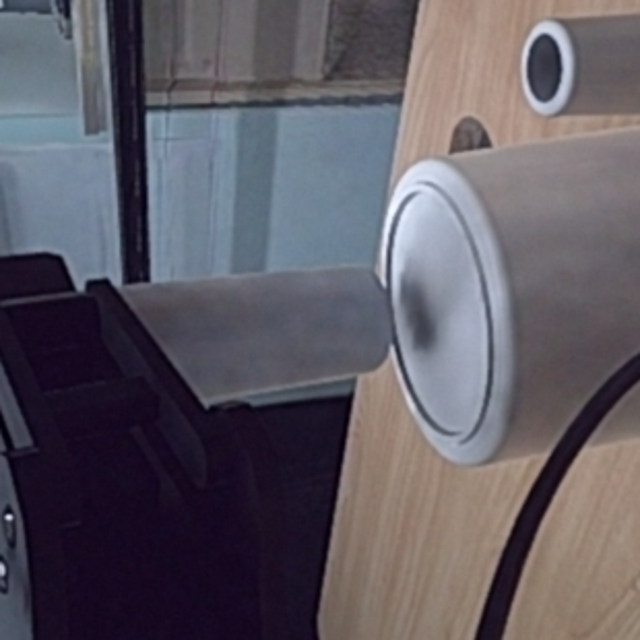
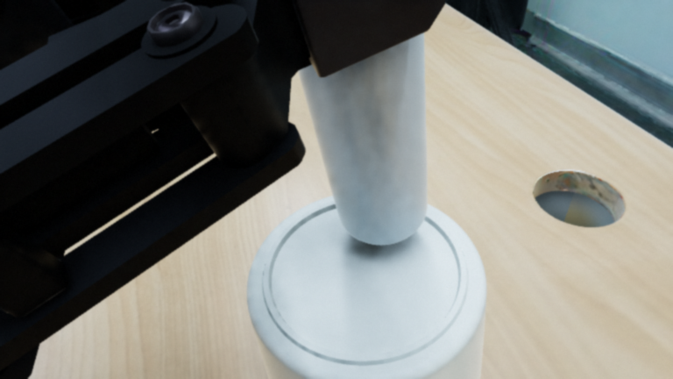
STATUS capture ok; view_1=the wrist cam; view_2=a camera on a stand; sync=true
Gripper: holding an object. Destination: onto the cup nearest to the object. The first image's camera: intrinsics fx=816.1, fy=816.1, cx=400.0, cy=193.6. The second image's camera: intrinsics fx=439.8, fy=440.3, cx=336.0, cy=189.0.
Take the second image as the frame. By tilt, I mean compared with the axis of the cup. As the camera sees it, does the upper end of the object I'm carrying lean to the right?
No
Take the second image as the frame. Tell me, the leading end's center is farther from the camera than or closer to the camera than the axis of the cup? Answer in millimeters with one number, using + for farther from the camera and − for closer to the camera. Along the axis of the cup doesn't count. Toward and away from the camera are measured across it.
+11.5
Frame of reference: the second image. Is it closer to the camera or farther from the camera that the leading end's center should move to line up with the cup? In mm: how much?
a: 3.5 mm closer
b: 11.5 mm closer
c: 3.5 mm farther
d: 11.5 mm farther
b
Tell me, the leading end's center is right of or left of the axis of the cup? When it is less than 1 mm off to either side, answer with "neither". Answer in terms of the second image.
right
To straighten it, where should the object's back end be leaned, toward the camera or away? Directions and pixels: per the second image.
It should be leaned away from the camera.
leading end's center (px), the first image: (368, 317)
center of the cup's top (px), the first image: (434, 310)
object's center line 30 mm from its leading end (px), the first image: (239, 334)
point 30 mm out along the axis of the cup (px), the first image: (297, 330)
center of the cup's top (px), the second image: (363, 268)
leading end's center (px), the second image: (382, 209)
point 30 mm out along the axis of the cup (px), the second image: (355, 186)
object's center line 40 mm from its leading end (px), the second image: (365, 97)
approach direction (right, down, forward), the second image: [0.10, 0.74, 0.66]
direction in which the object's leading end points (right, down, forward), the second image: [0.17, 0.62, 0.77]
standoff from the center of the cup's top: 10.7 mm
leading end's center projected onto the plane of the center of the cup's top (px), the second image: (383, 235)
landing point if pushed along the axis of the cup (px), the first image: (412, 311)
